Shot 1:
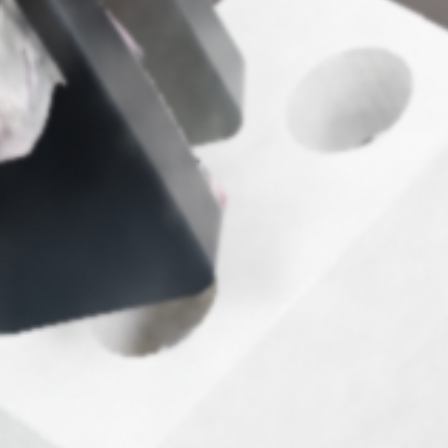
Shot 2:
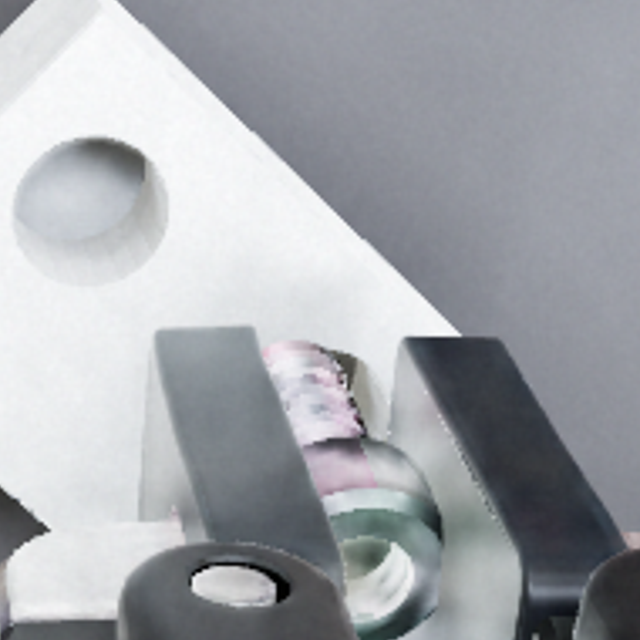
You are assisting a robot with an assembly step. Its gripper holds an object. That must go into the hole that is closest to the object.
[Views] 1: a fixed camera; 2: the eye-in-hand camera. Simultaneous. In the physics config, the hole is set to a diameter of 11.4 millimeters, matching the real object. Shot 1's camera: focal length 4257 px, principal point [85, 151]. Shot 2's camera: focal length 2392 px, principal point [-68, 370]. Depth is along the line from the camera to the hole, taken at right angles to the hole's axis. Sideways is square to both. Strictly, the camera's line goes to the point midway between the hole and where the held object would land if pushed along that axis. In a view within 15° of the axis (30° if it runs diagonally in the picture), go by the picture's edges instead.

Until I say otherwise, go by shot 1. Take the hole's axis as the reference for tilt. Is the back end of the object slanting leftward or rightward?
It slants leftward.
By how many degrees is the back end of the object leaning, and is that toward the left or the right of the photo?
8°, toward the left.
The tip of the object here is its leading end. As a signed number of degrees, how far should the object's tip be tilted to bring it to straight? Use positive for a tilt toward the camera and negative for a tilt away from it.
-5°
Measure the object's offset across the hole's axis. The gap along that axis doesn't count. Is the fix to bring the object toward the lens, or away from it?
Toward the lens, 0.7 mm.
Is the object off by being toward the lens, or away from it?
Away from the lens, 0.7 mm.
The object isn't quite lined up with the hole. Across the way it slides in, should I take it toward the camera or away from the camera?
toward
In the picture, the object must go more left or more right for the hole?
More left
